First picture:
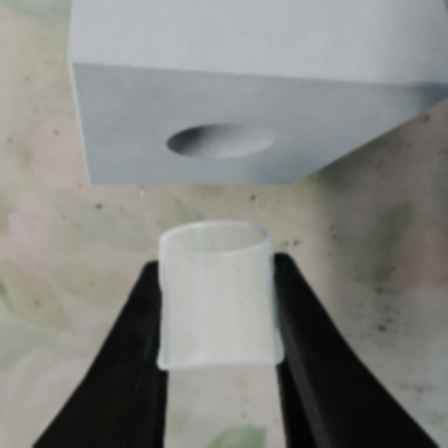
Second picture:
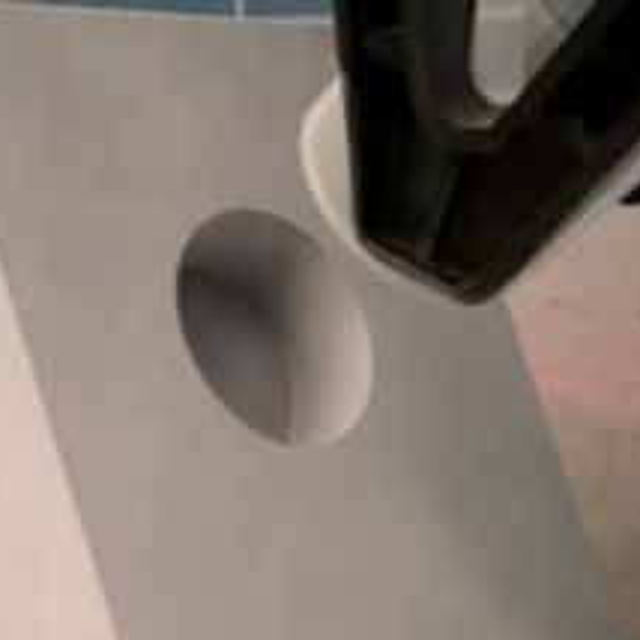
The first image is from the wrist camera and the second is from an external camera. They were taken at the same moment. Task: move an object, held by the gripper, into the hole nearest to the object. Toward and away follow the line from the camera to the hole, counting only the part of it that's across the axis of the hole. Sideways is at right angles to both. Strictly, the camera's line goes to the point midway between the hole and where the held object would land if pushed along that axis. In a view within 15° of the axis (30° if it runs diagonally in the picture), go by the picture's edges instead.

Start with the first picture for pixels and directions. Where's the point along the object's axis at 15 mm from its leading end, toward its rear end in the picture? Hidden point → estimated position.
[218, 309]
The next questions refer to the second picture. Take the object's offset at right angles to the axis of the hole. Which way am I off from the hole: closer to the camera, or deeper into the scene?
Closer to the camera.
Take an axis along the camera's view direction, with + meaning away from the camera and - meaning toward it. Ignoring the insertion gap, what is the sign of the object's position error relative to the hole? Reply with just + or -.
-
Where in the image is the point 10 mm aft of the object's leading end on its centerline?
[487, 123]
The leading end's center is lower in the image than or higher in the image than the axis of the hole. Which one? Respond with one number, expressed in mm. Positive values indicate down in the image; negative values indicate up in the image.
-4
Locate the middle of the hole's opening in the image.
[278, 325]
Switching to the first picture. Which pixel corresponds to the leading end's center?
[215, 238]
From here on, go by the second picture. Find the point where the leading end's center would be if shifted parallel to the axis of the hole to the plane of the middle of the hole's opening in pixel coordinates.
[247, 304]
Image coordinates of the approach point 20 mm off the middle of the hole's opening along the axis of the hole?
[414, 244]
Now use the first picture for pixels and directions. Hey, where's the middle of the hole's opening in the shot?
[221, 142]
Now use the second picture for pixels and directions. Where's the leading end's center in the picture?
[414, 197]
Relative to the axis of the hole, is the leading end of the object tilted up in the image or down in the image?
down
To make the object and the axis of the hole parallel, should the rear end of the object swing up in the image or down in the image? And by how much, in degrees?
11.6 degrees down
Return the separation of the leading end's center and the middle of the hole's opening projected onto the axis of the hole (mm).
24
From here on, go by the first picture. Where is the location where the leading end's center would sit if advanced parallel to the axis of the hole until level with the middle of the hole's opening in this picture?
[210, 138]
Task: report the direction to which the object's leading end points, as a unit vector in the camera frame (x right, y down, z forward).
[-0.05, -0.84, 0.55]
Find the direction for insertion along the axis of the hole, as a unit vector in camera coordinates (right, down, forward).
[-0.06, -0.93, 0.37]
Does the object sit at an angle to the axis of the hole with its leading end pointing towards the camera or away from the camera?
away
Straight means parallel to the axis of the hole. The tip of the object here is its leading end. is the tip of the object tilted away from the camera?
yes
